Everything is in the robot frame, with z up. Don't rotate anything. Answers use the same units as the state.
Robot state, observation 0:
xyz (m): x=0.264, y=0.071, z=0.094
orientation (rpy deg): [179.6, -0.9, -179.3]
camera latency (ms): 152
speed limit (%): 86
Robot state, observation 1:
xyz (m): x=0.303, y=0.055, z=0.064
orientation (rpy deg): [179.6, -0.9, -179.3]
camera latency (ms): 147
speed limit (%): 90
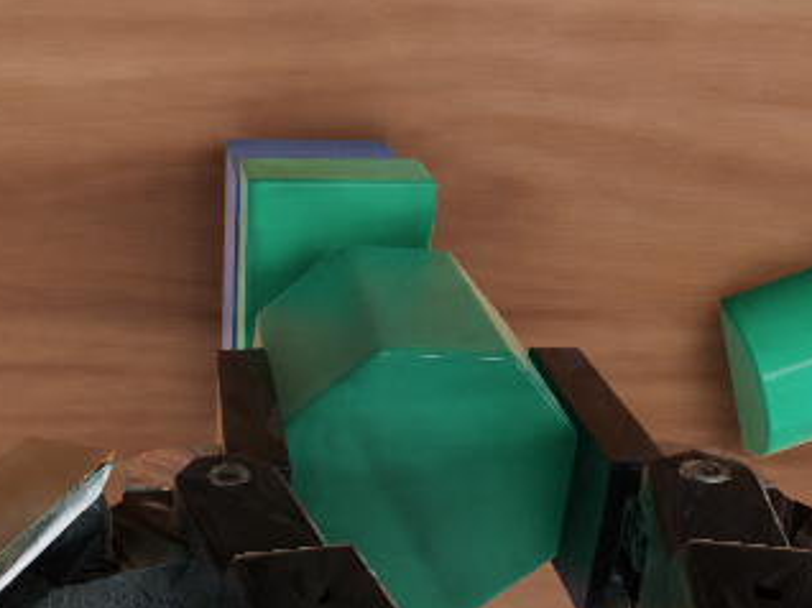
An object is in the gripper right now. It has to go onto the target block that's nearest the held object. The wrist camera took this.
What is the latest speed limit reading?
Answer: 90%

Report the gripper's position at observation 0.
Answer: x=0.264, y=0.071, z=0.094
